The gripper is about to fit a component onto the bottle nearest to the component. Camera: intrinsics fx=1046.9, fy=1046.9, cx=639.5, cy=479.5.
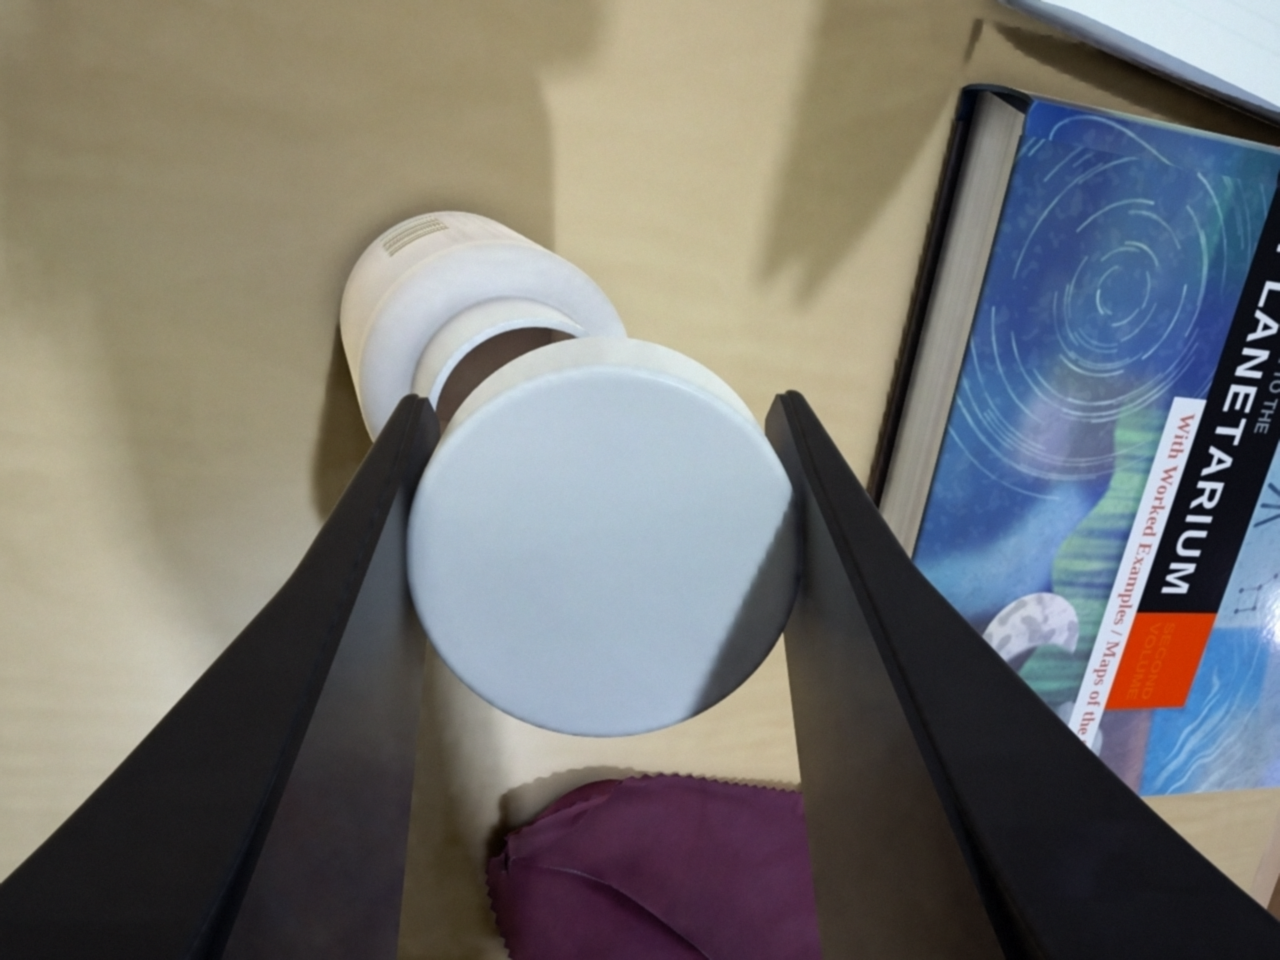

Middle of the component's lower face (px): (604, 510)
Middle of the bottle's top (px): (532, 423)
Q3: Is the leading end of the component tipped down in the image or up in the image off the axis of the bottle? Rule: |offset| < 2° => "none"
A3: Down
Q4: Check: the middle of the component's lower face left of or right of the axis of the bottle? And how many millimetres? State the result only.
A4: Right, 0.5 mm
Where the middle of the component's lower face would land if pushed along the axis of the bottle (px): (535, 423)
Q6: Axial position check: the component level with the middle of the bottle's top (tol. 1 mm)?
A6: No
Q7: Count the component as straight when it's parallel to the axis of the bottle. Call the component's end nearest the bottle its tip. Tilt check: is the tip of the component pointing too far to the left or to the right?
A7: right
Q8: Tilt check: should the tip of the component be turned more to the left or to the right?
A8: left
